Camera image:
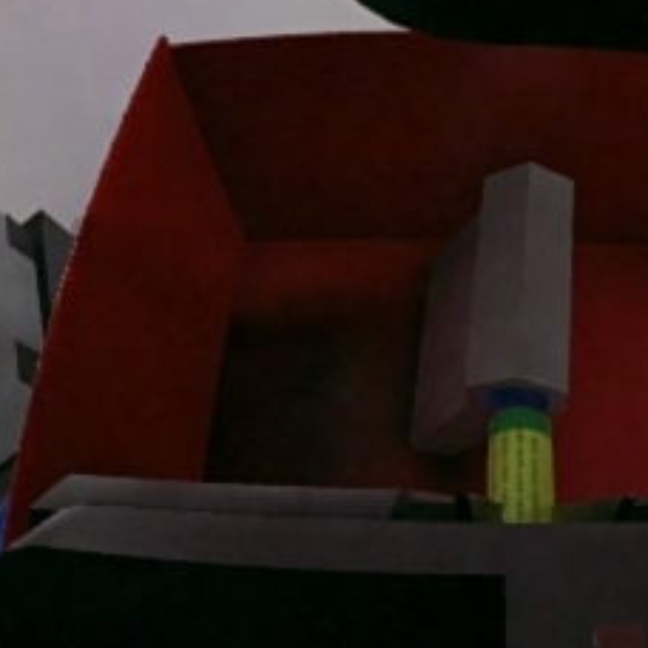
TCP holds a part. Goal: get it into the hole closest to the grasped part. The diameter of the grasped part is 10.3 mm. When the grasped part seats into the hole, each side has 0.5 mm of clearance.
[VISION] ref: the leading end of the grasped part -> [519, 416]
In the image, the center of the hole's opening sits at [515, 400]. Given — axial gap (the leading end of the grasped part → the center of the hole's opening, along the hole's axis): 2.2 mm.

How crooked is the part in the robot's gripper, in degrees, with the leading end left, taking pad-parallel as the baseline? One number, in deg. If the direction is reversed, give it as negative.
0
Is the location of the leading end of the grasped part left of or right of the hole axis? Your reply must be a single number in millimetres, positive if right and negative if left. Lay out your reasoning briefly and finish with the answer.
Leading end at [519, 416], hole at [515, 400]
Gap along the axis ≈ 2.2 mm
Pushed straight in, it lands at [520, 404]
Its miss has a component of 4.9 px right
Scale that way ≈ 5.98 px/mm
Offset = 4.9 / 5.98 = 0.8 mm
Answer: 0.8
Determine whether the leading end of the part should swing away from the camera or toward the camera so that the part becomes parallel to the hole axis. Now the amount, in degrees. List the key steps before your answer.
If it were straight, the part would be seen about 69° from end-on
It's seen about 59° from end-on
Its back end leans 69 - 59 = 10° toward the camera, so its leading end points away from the camera
Answer: toward, 10 degrees
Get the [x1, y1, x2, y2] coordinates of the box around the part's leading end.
[489, 400, 550, 431]
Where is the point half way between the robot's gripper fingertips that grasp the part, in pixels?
[521, 542]
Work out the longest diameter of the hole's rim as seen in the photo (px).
68 px
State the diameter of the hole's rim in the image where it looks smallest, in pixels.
26 px
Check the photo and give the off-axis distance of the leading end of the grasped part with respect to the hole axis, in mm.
1.8 mm
